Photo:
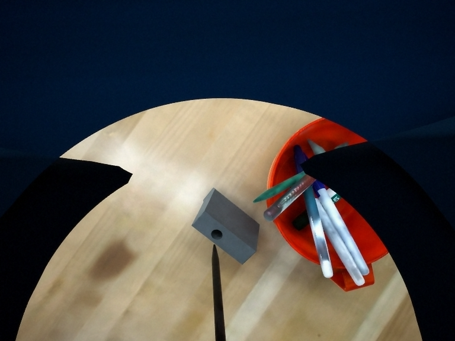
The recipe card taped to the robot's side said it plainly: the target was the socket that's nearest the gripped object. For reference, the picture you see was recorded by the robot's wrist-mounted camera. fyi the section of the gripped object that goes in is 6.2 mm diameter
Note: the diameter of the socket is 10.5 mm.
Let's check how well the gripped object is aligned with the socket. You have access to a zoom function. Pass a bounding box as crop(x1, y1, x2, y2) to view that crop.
crop(160, 190, 260, 290)
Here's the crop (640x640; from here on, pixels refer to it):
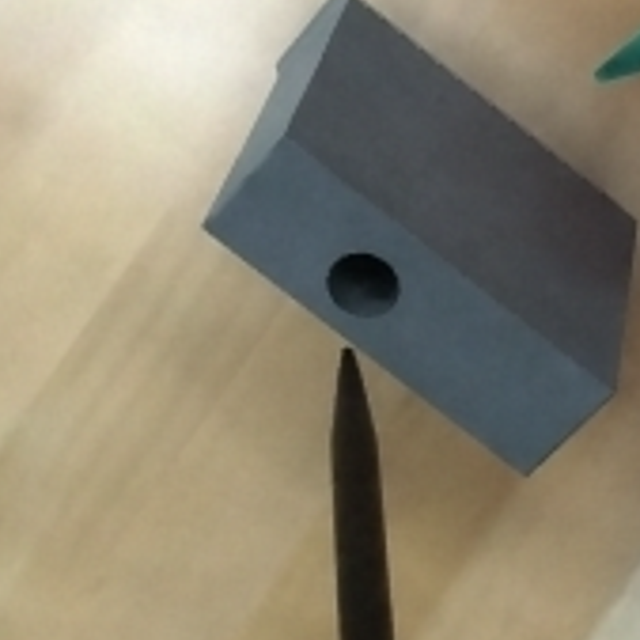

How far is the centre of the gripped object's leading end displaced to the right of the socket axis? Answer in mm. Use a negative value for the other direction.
0.9

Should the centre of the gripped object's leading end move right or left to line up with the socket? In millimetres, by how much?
0.9 mm left

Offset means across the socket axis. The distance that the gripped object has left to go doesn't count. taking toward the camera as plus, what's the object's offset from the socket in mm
-2.7 mm

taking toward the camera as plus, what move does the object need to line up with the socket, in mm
+2.7 mm

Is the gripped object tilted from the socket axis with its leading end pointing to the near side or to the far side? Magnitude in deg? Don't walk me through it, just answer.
4 degrees to the far side

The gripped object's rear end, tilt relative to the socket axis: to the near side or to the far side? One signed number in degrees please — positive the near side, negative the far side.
4
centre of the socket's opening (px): x=363, y=285
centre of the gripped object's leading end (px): x=347, y=351
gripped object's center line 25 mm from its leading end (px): x=355, y=465
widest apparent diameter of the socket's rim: 75 px
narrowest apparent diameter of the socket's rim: 63 px
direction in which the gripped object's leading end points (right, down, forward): [-0.08, -0.35, 0.93]
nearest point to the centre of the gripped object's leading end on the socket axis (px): x=346, y=333
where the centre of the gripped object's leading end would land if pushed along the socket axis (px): x=364, y=303
